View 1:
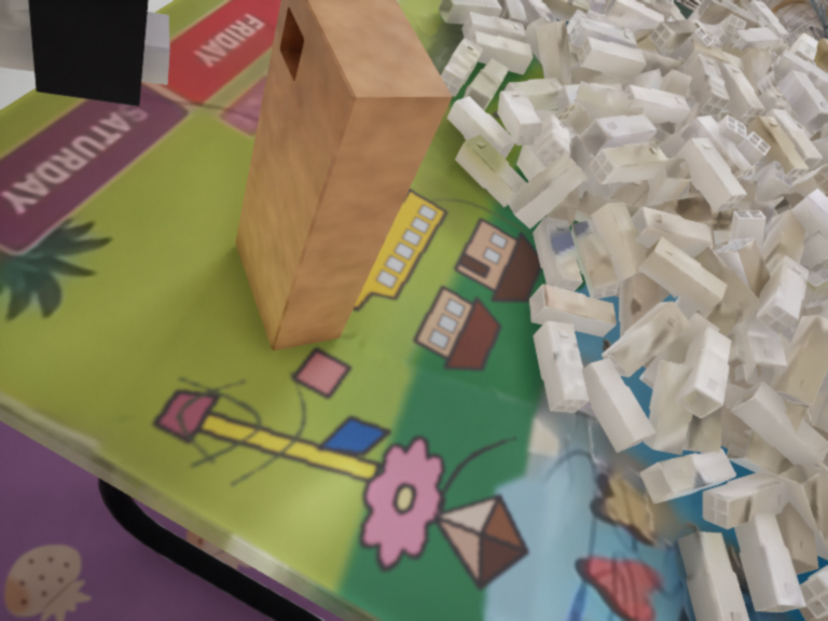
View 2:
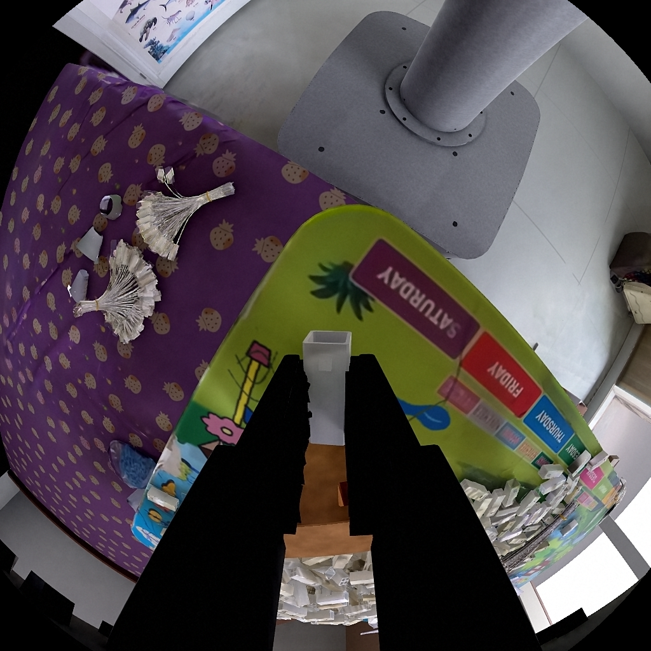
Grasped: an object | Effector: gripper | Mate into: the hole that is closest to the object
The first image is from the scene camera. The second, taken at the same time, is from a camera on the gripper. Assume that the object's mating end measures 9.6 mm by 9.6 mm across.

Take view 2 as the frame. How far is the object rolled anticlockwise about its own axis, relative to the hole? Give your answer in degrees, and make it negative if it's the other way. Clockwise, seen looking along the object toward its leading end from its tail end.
-8
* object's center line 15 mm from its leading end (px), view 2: (328, 382)

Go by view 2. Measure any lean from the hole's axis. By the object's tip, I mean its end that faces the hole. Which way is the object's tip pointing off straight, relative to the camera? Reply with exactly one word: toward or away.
away

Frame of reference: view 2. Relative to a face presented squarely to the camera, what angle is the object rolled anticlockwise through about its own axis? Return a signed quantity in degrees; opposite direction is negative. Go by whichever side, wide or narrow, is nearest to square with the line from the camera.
-8
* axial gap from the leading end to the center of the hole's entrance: 24.2 mm
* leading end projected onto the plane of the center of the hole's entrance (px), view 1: (296, 53)
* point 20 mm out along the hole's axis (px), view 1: (187, 41)
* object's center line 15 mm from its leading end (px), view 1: (74, 36)
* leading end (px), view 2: (329, 434)

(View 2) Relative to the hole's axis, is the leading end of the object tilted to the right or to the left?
left

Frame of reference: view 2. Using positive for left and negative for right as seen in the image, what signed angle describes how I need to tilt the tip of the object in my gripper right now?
-11°

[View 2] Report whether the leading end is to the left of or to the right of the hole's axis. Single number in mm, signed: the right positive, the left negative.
-3.2

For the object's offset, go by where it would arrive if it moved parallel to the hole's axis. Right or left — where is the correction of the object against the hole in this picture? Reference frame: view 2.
Right
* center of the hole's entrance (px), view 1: (291, 44)
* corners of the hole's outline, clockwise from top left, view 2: (337, 482), (369, 477), (373, 501), (338, 506)
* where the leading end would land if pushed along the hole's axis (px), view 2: (344, 494)
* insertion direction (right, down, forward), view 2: [0.20, 0.95, 0.24]
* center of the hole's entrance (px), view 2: (354, 491)
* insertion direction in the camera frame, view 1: [0.87, -0.16, 0.47]
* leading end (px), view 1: (168, 50)

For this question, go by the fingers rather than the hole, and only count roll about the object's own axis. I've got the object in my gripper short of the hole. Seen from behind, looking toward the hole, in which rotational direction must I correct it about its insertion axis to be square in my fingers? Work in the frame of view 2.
Counter-clockwise

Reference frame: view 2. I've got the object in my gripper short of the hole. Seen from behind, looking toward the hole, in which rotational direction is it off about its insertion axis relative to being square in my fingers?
Clockwise

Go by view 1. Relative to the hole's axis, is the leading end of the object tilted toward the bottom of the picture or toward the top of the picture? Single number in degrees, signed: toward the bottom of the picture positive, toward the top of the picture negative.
7
